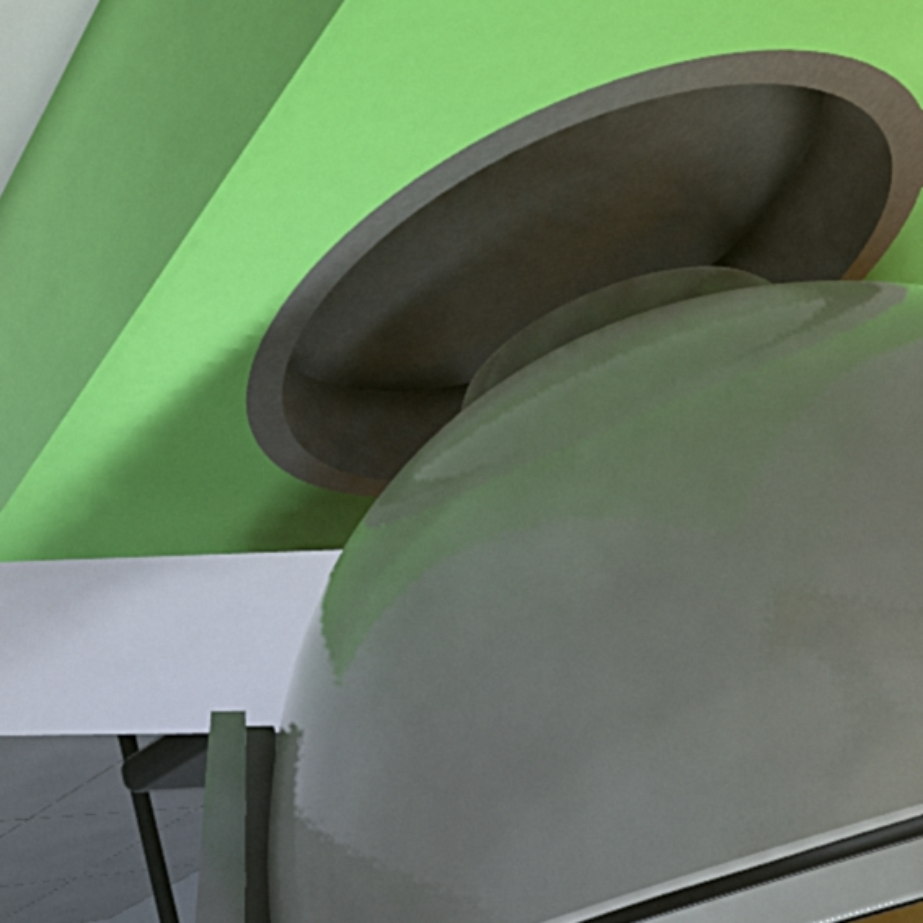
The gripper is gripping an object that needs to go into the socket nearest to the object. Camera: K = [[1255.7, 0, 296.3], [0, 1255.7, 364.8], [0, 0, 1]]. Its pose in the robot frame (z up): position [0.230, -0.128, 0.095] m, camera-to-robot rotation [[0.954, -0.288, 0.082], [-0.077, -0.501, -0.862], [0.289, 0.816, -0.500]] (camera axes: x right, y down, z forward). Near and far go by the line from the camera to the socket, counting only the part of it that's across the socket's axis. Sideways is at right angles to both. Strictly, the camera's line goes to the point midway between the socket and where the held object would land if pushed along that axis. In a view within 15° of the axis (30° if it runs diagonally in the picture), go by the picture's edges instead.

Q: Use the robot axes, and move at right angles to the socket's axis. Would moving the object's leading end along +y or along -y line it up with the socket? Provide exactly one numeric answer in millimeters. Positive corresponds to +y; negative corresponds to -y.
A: 7.9
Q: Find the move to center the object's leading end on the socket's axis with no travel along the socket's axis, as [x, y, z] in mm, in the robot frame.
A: [-4.0, 7.9, 0.0]
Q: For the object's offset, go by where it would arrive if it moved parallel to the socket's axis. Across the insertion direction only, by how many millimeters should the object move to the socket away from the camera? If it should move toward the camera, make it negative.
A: -8.8 mm
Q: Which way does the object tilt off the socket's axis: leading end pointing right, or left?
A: right
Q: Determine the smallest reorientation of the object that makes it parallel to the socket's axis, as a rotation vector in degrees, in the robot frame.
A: [0, 4, 0]
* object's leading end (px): (618, 365)
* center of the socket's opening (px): (584, 318)
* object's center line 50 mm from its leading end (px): (792, 770)
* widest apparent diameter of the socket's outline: 661 px
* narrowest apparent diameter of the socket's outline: 299 px
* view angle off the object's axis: 64°
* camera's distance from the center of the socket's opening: 15.3 cm
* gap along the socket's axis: 3.3 mm
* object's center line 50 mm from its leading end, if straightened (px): (821, 762)
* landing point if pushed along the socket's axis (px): (607, 343)
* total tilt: 4°
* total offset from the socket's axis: 8.8 mm
